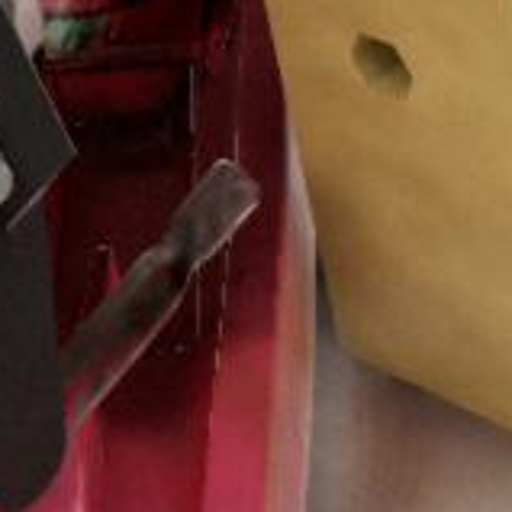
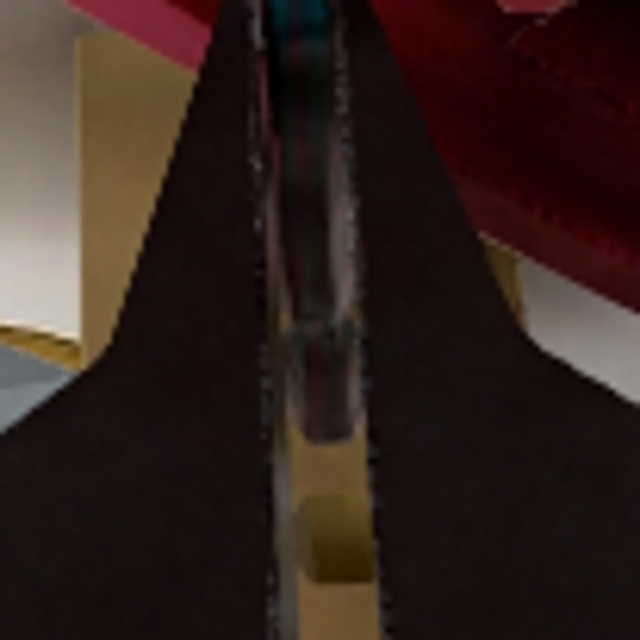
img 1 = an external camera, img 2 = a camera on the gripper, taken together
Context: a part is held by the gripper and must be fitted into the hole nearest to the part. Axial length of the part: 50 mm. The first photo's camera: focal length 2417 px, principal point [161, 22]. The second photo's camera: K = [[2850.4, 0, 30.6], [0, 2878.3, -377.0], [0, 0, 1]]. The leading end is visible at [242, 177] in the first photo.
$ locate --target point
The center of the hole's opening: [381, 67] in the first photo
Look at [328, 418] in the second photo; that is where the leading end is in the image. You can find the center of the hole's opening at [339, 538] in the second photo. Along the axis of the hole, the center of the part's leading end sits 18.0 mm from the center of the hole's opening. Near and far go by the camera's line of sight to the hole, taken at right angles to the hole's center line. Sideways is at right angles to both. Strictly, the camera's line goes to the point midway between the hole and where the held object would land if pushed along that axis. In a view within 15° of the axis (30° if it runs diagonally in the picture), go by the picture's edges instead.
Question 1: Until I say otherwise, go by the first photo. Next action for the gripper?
Swing the part's tail end 9° up in the image and 11° closer to the camera, pivoting on its leading end. Then guide it straight in.
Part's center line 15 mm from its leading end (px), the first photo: [128, 310]
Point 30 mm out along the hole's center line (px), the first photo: [144, 264]
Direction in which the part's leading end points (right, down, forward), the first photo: [0.63, -0.69, 0.36]
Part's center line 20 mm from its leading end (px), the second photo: [313, 178]
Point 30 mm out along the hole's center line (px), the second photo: [317, 314]
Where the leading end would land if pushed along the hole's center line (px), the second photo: [340, 545]
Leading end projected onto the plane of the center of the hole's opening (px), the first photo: [380, 63]

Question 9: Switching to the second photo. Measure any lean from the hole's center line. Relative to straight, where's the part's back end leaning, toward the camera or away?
It's leaning away from the camera.

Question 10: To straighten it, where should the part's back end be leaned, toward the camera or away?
It should be leaned toward the camera.

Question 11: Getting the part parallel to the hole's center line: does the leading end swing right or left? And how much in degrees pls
1° right

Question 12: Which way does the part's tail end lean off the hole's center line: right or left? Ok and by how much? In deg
1° right
